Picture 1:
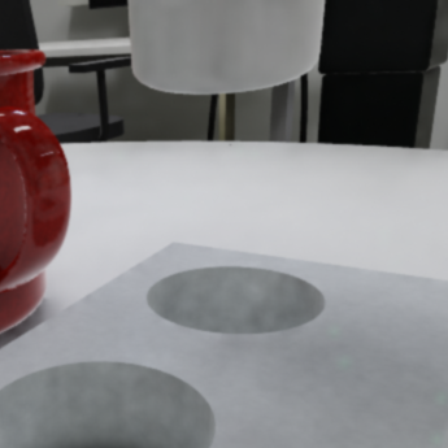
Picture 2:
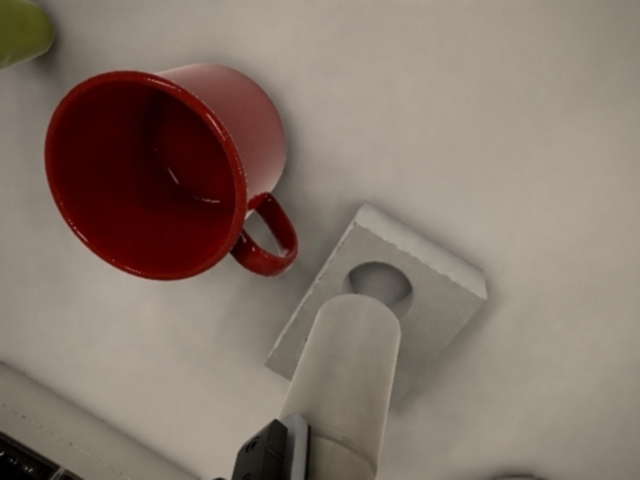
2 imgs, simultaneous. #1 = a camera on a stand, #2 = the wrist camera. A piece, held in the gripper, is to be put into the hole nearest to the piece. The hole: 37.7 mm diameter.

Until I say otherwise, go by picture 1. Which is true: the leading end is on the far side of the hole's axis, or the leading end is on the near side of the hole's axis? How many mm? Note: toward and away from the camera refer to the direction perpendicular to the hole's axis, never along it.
far side, 10.2 mm

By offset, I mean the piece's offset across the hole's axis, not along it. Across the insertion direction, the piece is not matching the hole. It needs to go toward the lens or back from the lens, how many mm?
Toward the lens, 10.2 mm.

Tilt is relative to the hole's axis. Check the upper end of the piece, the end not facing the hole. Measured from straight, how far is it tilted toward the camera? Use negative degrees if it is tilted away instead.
9°

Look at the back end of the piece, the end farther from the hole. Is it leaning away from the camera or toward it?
Toward it

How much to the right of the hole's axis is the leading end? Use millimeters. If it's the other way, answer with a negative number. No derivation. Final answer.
-3.7

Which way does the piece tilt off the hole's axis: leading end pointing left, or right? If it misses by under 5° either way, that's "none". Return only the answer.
none

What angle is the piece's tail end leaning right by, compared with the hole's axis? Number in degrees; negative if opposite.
-1
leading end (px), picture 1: [222, 72]
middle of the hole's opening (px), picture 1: [232, 296]
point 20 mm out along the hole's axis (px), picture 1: [236, 207]
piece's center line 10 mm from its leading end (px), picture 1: [223, 19]
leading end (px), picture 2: [358, 324]
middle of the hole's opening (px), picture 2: [376, 293]
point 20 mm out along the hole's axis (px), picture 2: [371, 313]
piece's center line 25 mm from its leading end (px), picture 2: [346, 366]
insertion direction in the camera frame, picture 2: [0.23, -0.40, 0.89]
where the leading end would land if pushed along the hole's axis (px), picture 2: [372, 275]
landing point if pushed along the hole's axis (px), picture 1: [216, 278]
